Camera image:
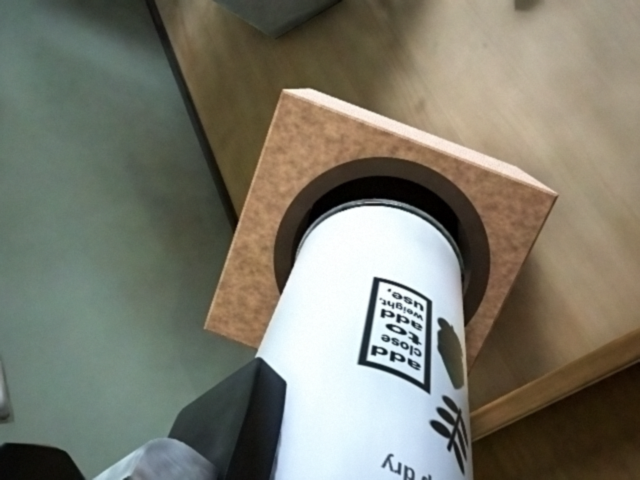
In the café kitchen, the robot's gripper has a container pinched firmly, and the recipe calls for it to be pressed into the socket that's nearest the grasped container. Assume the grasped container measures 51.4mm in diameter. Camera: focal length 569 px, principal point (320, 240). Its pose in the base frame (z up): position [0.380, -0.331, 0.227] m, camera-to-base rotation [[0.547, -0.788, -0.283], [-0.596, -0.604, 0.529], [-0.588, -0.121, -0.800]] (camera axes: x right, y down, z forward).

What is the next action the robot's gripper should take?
Tilt the container's tail end 2.9° to the right and 14.0° nearer to the camera, pivoting on its leading end. Then push it straight in.

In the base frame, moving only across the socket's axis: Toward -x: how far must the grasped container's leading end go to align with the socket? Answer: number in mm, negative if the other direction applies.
-1

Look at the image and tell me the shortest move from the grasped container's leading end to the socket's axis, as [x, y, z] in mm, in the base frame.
[0.9, 0.2, 0.1]

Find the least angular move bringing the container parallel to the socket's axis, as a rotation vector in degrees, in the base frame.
[-5, 11, 8]

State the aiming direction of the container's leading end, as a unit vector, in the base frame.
[0.23, 0.64, -0.73]

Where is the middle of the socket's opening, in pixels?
(379, 265)

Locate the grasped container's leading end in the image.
(377, 274)

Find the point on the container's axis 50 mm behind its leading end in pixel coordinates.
(357, 390)

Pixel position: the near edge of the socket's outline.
(386, 175)

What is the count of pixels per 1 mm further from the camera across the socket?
3.0

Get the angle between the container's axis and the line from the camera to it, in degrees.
32.7°

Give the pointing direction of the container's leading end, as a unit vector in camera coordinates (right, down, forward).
[0.18, -0.48, 0.86]

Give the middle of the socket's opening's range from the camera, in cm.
18.2 cm

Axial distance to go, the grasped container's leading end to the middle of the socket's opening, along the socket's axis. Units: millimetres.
7 mm

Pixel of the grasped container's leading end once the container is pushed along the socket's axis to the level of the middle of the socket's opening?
(378, 267)
